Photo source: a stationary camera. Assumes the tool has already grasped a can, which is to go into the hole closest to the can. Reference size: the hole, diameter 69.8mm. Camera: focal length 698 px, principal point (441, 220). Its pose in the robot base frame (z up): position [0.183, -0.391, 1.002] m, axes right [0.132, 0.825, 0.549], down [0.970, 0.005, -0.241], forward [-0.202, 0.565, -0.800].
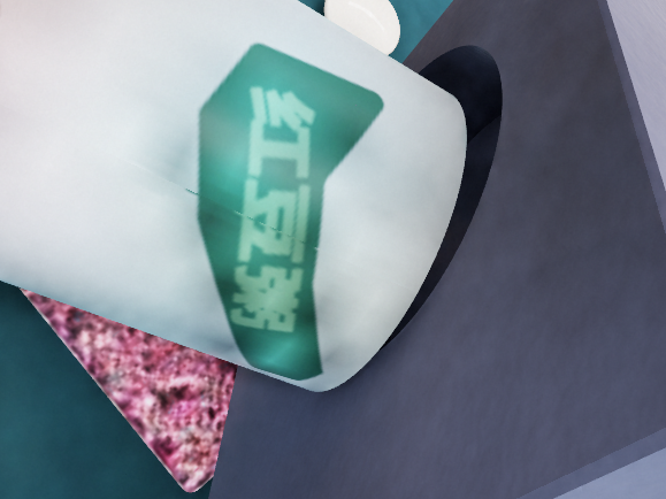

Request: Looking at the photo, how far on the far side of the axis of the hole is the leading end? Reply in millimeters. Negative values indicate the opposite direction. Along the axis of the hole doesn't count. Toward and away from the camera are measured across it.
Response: 0.9
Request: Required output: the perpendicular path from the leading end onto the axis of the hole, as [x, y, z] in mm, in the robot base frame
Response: [-6.4, 2.8, 4.3]
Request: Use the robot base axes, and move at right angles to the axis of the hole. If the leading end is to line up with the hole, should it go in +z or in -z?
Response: +z
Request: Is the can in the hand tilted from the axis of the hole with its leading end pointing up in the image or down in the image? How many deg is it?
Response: down, 1 degree
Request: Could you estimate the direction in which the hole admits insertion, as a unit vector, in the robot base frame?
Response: [0.40, 0.91, 0.00]
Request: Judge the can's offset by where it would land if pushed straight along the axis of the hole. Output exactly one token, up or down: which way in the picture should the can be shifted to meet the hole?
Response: up
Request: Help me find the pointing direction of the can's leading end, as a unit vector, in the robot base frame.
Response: [0.42, 0.91, 0.01]
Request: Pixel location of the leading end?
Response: (369, 234)
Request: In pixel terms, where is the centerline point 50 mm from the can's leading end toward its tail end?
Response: (120, 117)
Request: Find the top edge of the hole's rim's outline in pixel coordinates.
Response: (465, 45)
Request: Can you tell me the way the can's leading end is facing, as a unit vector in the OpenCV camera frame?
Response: [0.81, 0.41, 0.42]
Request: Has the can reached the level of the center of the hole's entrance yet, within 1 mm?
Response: yes
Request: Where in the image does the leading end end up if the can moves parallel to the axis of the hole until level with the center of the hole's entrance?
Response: (372, 235)
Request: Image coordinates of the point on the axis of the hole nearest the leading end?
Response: (387, 198)
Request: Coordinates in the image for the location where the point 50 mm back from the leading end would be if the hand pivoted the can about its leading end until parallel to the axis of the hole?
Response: (119, 120)
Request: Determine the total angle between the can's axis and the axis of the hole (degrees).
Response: 1 degree
